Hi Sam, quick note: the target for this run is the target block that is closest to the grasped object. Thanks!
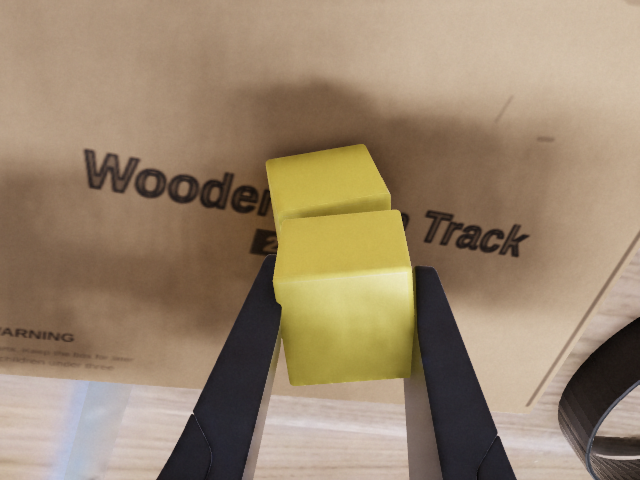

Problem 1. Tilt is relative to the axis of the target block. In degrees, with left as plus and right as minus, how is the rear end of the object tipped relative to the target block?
+8.7°
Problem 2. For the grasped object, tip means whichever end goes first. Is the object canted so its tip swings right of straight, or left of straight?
Right
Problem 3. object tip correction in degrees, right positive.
-8.7
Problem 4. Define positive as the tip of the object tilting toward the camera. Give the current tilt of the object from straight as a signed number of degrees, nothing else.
-10.7
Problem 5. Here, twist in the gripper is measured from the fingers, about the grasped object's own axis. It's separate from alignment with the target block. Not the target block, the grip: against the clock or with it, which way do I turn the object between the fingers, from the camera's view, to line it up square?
with
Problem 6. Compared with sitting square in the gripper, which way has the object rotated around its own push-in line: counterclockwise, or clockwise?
It has rotated counterclockwise, by 10.7 degrees.
